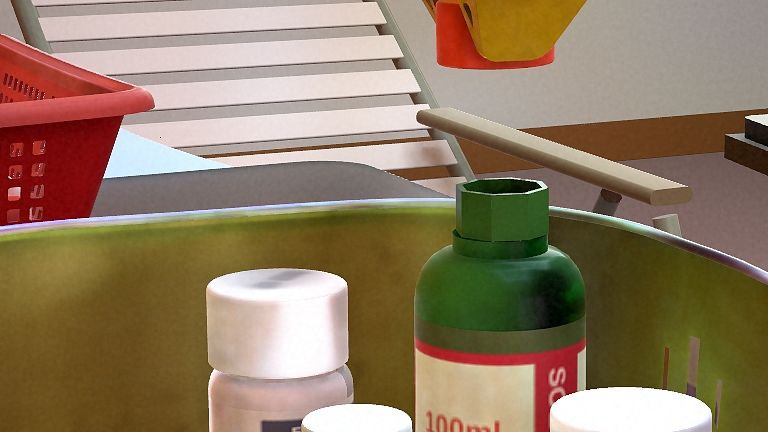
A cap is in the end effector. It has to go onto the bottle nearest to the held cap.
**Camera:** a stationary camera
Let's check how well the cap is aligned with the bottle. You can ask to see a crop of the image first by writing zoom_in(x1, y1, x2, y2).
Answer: zoom_in(410, 50, 630, 270)
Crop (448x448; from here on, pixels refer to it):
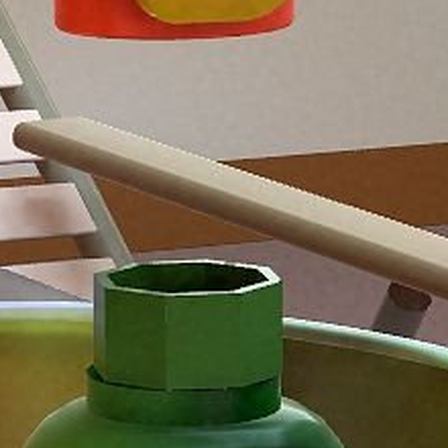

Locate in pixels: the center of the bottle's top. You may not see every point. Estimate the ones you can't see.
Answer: (187, 276)

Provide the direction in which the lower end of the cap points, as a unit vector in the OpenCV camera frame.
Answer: [0.02, 0.98, 0.19]

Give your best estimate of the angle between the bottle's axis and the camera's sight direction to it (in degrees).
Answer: 79

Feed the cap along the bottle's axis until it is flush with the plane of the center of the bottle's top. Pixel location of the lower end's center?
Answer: (174, 277)
